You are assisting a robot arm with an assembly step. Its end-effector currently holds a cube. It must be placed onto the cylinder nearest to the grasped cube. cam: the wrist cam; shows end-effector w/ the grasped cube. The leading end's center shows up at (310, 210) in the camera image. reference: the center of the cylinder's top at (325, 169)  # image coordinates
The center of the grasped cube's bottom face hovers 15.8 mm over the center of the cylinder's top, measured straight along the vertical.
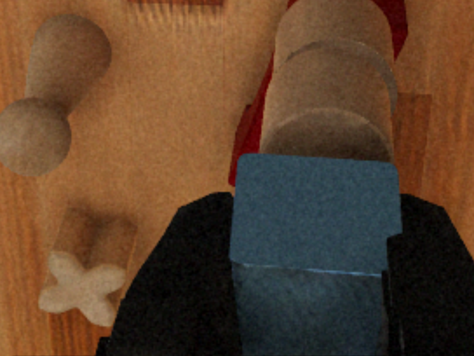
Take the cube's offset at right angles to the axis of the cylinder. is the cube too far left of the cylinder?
yes
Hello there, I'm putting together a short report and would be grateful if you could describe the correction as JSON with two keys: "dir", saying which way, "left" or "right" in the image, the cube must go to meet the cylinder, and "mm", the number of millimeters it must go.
{"dir": "right", "mm": 3}
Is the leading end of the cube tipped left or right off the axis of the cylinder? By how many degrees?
1° left
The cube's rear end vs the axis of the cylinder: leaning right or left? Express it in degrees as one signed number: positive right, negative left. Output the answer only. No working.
+1
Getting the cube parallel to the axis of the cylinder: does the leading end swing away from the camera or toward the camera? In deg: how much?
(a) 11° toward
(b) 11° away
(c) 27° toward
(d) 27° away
b
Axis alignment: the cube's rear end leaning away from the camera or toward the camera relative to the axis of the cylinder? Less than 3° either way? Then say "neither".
Away
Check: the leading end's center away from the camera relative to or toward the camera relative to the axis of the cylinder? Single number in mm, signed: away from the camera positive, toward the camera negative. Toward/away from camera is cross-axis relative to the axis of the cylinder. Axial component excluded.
0
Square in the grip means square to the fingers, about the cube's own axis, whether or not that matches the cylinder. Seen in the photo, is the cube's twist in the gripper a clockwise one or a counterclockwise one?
It's a clockwise twist.
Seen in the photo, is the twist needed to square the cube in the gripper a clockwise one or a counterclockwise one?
It's a counterclockwise twist.
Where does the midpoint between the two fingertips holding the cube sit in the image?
(312, 243)
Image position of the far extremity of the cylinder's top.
(323, 225)
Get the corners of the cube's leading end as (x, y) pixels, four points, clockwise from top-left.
(239, 151), (396, 161), (377, 264), (233, 254)
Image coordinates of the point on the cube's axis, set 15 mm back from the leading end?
(310, 266)
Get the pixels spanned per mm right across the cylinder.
4.8
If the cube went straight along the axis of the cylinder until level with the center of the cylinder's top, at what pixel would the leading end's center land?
(312, 168)
